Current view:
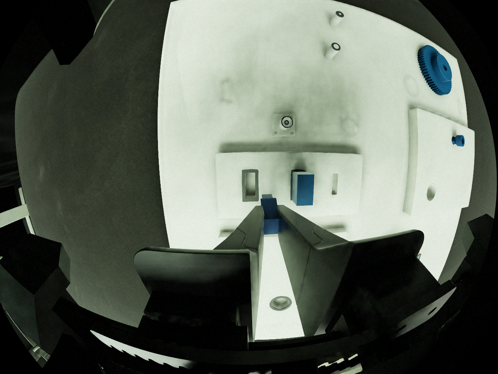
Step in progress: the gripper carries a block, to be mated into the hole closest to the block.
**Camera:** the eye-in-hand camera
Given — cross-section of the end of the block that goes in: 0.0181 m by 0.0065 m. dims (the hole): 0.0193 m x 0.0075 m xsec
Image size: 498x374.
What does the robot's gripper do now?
Swing the block's rear end 8° toward the top of the picture, pivoting on its leading end. Move the block 11 mm to the left and 12 mm toward the top of the picture. Then slide it straight in.

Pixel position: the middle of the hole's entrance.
(250, 185)

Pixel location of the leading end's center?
(266, 206)

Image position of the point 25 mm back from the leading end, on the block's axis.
(270, 226)

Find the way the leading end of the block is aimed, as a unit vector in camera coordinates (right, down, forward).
[0.00, -0.33, 0.95]

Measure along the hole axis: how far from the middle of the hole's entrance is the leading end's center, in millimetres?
Unclear from nearly end-on: probably 12 to 26 mm. A look from the side would settle it.

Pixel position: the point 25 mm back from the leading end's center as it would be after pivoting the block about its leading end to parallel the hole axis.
(270, 220)

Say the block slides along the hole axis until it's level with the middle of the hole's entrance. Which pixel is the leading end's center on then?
(265, 201)

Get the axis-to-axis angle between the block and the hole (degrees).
8°
